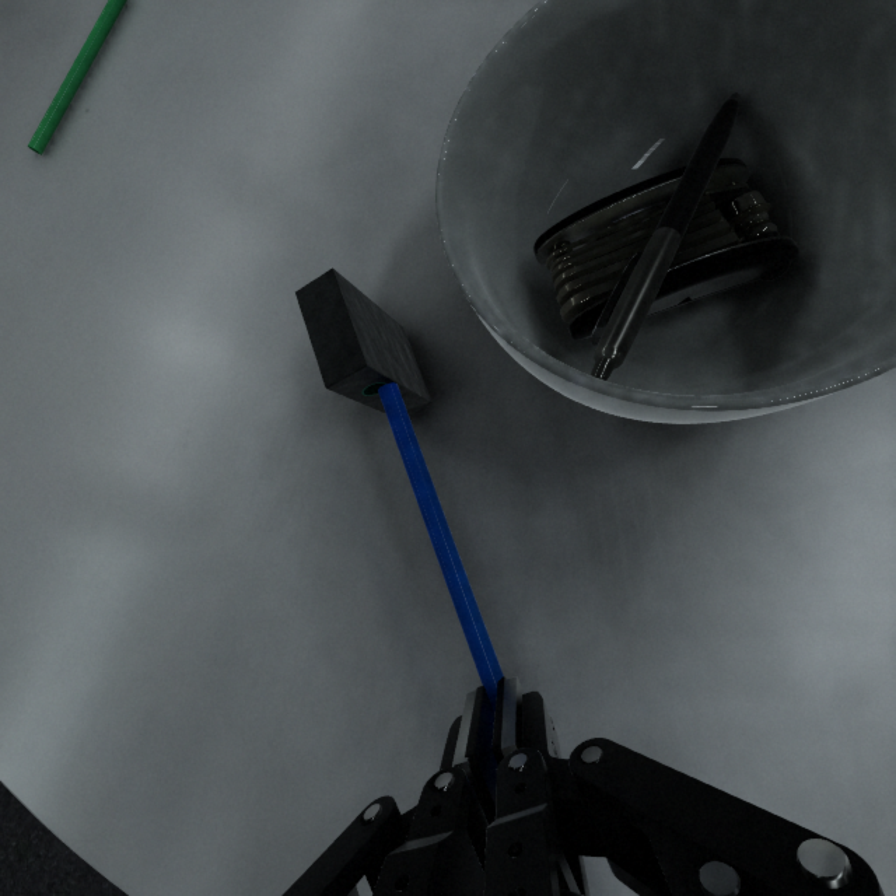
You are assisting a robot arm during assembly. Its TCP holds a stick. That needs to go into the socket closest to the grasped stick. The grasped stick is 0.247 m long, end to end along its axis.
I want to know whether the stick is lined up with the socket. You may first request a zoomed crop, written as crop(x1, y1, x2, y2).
crop(310, 340, 450, 480)
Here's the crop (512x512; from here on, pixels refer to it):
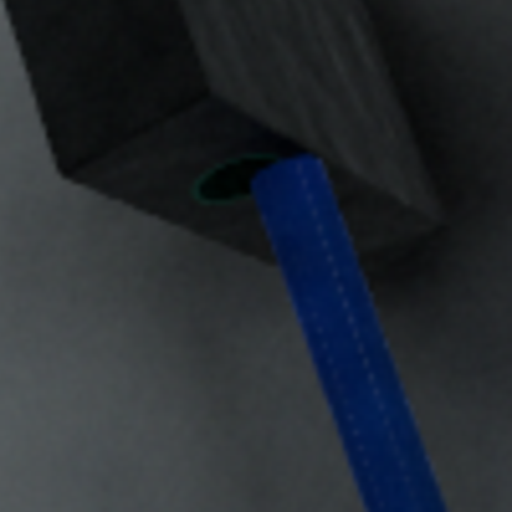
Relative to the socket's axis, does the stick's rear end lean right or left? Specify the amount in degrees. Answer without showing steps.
0°
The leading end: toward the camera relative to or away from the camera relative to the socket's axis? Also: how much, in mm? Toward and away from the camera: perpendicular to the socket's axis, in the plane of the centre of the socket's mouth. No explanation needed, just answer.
Away, 0.6 mm
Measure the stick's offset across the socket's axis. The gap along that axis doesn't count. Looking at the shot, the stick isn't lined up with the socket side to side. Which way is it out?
Right
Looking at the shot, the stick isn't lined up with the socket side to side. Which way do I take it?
Left
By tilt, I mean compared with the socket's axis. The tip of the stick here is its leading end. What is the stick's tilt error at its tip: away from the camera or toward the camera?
The tip is off by 4° toward the camera.
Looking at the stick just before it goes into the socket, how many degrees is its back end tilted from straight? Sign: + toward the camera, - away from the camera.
-4°
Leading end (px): (286, 173)
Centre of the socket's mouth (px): (239, 179)
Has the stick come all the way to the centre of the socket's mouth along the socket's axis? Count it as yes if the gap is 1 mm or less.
Yes
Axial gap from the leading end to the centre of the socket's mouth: 0.8 mm
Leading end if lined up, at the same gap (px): (241, 186)
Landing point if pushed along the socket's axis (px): (283, 166)
